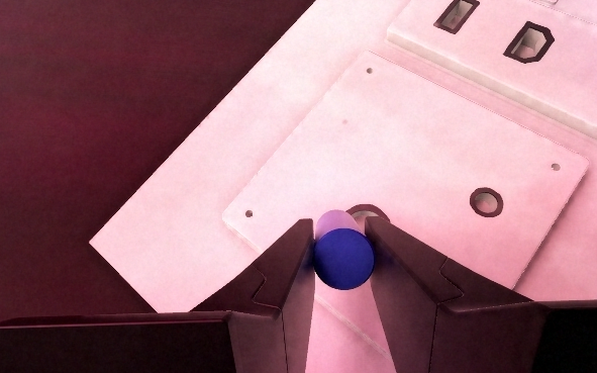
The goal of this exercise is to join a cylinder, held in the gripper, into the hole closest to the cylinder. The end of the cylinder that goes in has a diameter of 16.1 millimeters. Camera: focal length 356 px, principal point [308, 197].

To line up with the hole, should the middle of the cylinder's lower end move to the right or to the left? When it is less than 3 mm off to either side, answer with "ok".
Right

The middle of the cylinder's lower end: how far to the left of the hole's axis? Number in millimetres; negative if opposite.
11.1

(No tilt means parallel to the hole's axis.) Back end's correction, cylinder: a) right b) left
b

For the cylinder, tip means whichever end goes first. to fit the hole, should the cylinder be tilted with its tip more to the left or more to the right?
right

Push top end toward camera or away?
away

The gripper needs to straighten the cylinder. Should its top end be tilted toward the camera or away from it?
away

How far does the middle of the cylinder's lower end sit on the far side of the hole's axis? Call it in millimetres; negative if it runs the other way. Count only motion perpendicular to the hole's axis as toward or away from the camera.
-0.9

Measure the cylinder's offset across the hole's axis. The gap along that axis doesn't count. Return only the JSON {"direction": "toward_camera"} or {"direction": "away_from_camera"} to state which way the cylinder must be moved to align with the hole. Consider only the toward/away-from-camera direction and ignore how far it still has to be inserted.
{"direction": "away_from_camera"}

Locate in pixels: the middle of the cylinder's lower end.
[336, 229]

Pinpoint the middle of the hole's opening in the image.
[364, 229]

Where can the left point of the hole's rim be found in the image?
[343, 232]

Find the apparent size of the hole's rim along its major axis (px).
42 px

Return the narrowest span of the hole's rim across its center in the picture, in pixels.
40 px

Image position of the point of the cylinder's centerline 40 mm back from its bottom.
[341, 251]

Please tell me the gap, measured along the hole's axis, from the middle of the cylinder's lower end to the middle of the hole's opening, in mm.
7.4 mm

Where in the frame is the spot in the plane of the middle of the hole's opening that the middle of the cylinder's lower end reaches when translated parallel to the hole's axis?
[337, 234]

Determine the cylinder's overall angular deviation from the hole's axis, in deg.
25°
